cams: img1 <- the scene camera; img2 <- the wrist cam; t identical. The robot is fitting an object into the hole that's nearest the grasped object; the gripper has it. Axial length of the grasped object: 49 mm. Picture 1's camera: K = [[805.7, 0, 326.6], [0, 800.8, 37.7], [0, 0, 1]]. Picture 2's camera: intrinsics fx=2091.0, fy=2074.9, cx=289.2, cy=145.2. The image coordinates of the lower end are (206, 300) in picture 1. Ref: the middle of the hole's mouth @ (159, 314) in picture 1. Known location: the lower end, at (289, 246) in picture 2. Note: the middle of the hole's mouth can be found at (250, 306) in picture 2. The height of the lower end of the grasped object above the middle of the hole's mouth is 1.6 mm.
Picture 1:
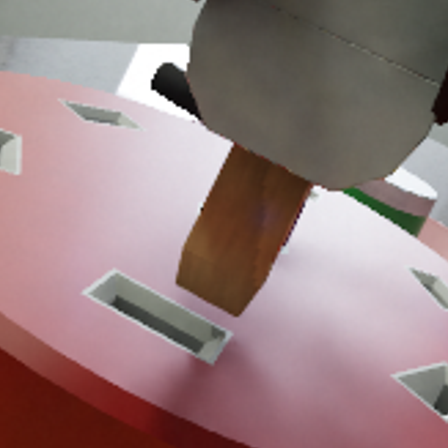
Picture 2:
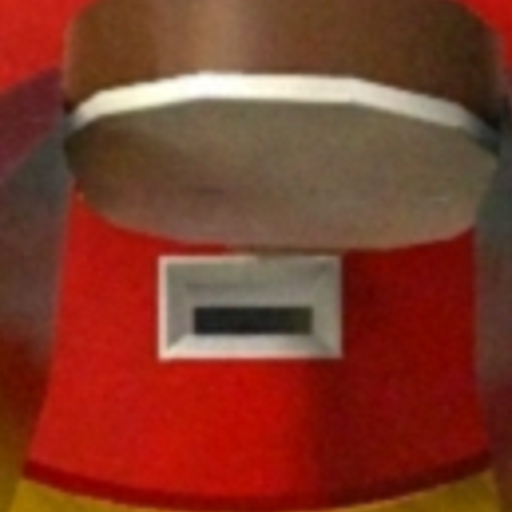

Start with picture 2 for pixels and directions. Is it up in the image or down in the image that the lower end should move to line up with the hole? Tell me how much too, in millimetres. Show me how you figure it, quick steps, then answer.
Lower end at (289, 246), hole at (250, 306)
Gap along the axis ≈ 1.6 mm
Pushed straight in, it lands at (289, 249)
Its miss has a component of 57.1 px up in the image
Scale that way ≈ 12.78 px/mm
Offset = 57.1 / 12.78 = 4.5 mm
Answer: down, 4.5 mm

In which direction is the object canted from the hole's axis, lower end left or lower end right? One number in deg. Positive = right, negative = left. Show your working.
Lower end at (289, 246)
30 mm back along its center line: (284, 133)
If it were straight, that would be at (292, 177)
The difference has a component of 8.4 px left
At about 15.95 px/mm, that's 8.4 / 15.95 = 0.5 mm
Its back end leans asin(0.5 / 30) = 1° that way, so its lower end points right
Answer: 1

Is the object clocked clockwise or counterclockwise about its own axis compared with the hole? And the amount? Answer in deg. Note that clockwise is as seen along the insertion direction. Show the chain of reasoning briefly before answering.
Across its lower end, its midline runs from (237, 244) to (341, 248)
Matched to the hole, that would run from (237, 247) to (341, 245)
So it's rolled about 3° clockwise
Answer: clockwise, 3°

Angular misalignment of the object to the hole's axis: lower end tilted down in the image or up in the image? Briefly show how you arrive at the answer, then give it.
Lower end at (289, 246)
30 mm back along its center line: (284, 133)
If it were straight, that would be at (292, 177)
The difference has a component of 45.2 px up in the image
At about 15.54 px/mm, that's 45.2 / 15.54 = 2.9 mm
Its back end leans asin(2.9 / 30) = 6° that way, so its lower end points down in the image
Answer: down
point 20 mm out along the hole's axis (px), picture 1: (248, 132)
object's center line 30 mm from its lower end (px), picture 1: (333, 37)
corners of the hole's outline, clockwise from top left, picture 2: (172, 269), (326, 268), (327, 343), (172, 345)
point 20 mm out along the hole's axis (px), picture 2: (246, 272)
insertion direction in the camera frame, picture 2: [-0.01, 0.19, 0.98]
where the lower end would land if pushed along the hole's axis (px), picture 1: (200, 313)

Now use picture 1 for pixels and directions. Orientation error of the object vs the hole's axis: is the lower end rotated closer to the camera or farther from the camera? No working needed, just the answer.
closer

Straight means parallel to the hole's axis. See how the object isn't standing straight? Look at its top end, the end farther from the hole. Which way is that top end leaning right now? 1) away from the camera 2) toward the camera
1
